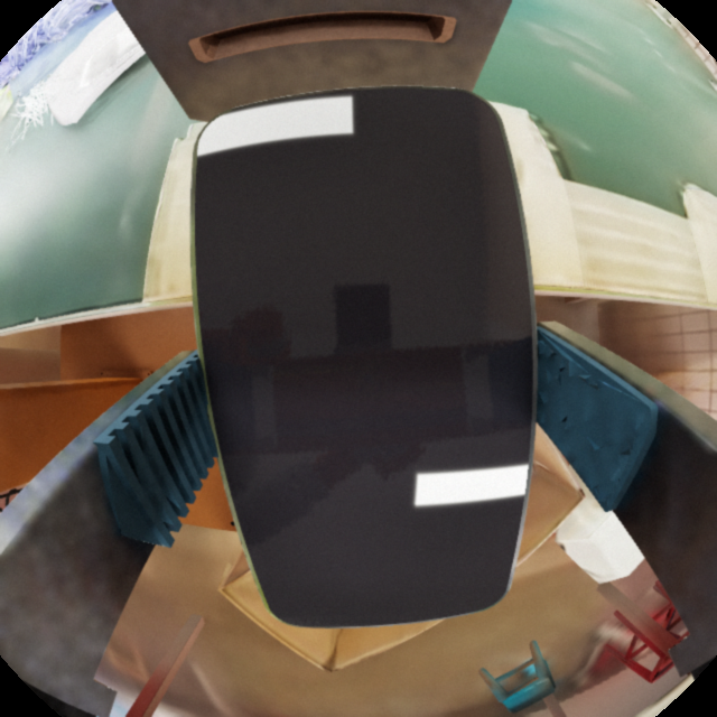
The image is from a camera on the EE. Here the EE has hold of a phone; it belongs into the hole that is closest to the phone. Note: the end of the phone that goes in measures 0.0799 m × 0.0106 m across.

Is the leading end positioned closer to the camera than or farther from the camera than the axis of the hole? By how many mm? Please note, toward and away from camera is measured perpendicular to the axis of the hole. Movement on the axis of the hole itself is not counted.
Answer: farther, 1.2 mm

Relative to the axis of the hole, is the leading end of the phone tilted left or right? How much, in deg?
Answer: left, 1.3°

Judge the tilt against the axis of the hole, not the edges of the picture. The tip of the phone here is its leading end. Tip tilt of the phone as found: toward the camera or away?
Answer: As found, the tip is tilted 7.5° toward the camera.

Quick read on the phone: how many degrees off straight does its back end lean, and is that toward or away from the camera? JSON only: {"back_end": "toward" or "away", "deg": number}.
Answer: {"back_end": "away", "deg": 7.5}

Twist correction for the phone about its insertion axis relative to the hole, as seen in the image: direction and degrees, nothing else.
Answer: clockwise 2.0°

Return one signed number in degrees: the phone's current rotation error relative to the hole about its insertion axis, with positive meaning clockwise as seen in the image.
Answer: -2.0

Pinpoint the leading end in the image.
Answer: [344, 97]

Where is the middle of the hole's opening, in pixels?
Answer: [321, 27]

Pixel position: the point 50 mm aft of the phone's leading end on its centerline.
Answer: [362, 274]

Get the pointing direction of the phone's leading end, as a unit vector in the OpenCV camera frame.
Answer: [-0.09, -0.99, -0.12]

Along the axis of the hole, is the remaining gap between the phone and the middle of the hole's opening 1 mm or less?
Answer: no

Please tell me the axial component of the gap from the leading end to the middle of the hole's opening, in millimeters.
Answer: 39.3 mm

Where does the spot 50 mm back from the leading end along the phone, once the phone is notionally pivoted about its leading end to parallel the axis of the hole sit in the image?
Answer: [358, 268]

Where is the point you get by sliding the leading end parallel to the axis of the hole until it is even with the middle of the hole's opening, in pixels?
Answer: [339, 28]
